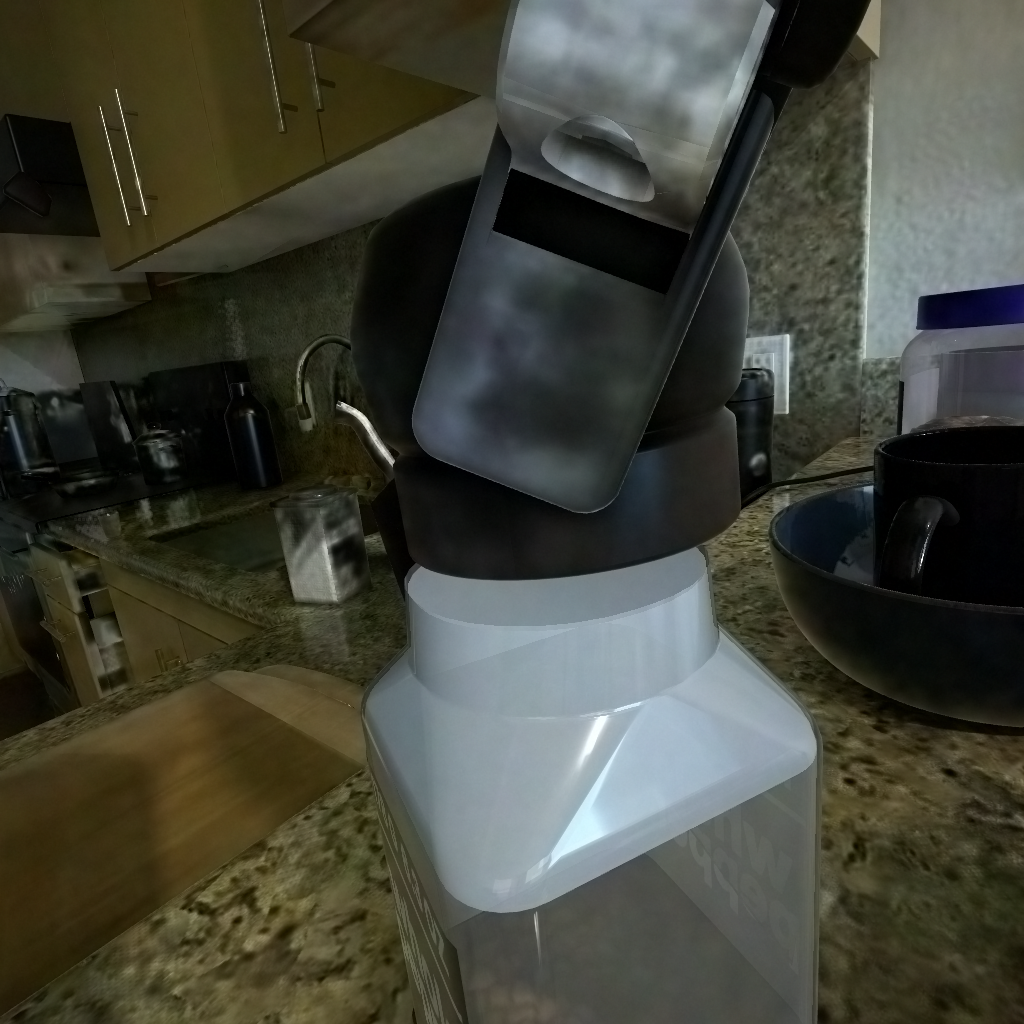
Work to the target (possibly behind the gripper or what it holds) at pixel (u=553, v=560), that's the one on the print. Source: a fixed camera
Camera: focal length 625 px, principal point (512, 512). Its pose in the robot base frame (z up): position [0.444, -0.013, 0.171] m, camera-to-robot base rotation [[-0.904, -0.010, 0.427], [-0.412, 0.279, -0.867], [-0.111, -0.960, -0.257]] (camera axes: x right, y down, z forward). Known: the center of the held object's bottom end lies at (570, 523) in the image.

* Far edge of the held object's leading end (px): (565, 490)
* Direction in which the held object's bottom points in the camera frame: [0.15, 0.96, 0.23]
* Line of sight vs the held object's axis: 75°
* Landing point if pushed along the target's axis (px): (572, 547)
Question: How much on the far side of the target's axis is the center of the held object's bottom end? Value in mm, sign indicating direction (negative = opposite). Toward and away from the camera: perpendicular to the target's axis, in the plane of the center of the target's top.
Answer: 4.9
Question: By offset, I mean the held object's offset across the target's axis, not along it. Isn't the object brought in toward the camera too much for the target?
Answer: No
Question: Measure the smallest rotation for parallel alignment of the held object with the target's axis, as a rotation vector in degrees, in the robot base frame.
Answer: [0, -3, 0]
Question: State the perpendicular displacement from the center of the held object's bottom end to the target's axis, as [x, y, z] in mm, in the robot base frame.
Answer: [0.9, 5.6, 0.0]
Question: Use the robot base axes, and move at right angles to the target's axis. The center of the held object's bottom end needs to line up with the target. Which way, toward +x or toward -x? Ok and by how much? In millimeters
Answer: 0.9 mm +x
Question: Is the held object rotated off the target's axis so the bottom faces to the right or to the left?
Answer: Right
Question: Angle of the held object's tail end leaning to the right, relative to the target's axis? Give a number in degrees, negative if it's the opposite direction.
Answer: -3
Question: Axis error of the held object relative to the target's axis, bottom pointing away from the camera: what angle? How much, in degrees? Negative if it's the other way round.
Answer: -1
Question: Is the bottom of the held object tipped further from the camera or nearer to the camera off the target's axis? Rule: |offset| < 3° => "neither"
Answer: neither
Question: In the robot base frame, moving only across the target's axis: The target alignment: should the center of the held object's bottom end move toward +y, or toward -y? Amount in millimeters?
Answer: 5.6 mm +y
